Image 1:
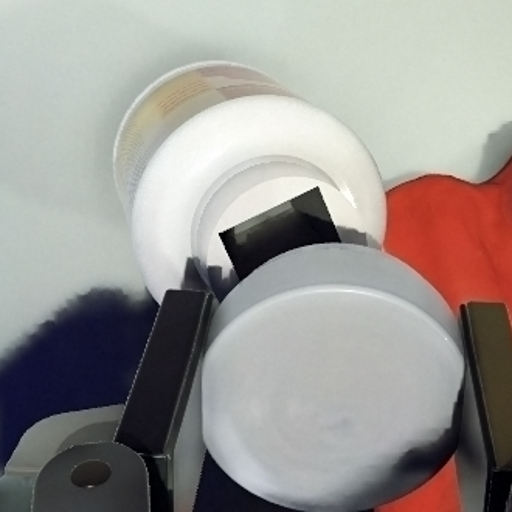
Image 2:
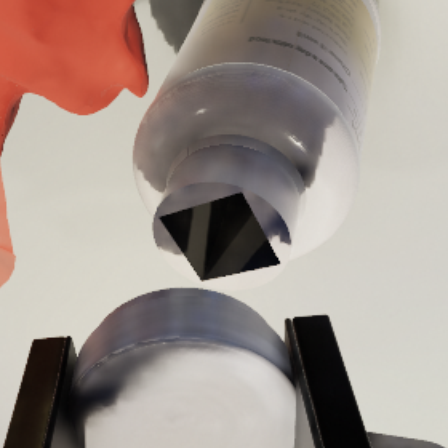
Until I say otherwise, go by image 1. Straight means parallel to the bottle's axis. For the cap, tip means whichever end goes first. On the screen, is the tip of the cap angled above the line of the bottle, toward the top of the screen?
Yes
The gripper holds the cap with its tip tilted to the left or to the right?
The tip is tilted to the right.
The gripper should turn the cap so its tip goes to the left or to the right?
So the tip goes to the left.
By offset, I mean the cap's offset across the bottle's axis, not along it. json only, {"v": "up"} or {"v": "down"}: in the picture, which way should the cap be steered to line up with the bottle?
{"v": "up"}
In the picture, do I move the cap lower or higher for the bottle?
Move it higher in the picture.
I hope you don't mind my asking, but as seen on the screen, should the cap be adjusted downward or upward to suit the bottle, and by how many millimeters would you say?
Upward, 2.2 mm
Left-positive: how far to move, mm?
-1.8 mm
